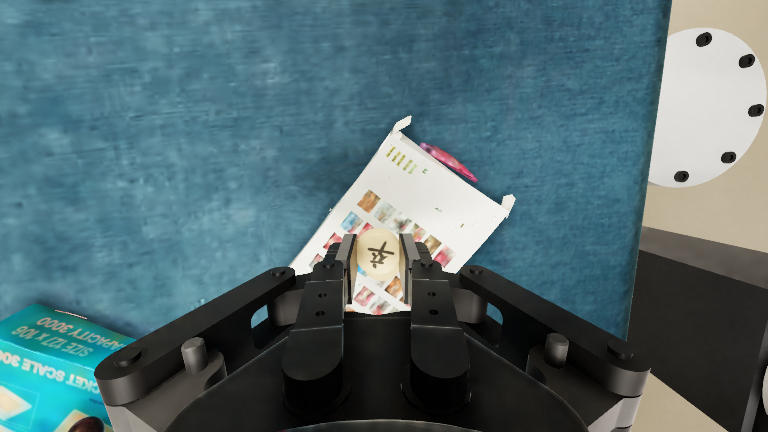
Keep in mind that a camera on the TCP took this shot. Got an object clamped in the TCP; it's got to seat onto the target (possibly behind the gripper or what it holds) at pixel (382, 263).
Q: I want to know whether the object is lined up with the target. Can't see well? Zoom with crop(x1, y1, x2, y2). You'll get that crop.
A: crop(290, 160, 450, 320)
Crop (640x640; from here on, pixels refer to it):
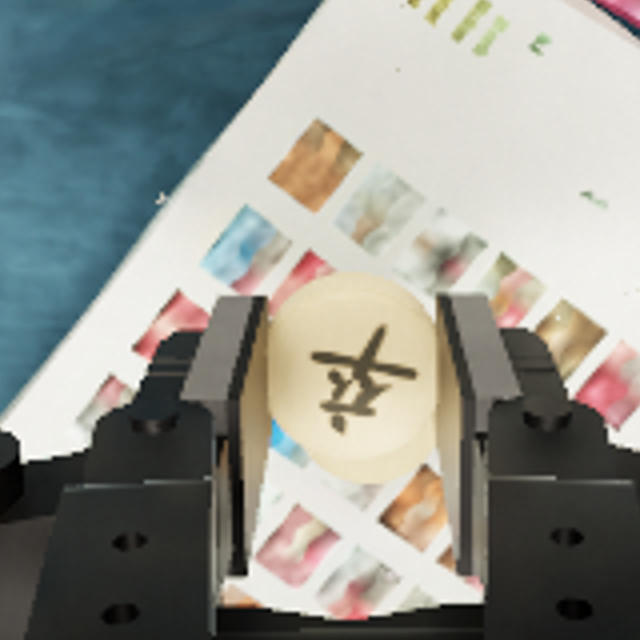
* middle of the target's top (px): (369, 415)
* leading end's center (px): (352, 353)
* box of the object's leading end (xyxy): [265, 269, 439, 433]
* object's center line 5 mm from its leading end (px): (352, 365)
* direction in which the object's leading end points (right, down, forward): [-0.02, -0.25, 0.97]
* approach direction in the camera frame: [-0.02, -0.16, 0.99]
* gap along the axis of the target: 22 mm
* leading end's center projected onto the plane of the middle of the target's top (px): (353, 316)
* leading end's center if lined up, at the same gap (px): (371, 463)
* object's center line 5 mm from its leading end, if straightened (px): (352, 362)
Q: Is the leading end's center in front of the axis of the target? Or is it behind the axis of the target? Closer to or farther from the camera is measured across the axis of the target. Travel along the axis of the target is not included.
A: in front
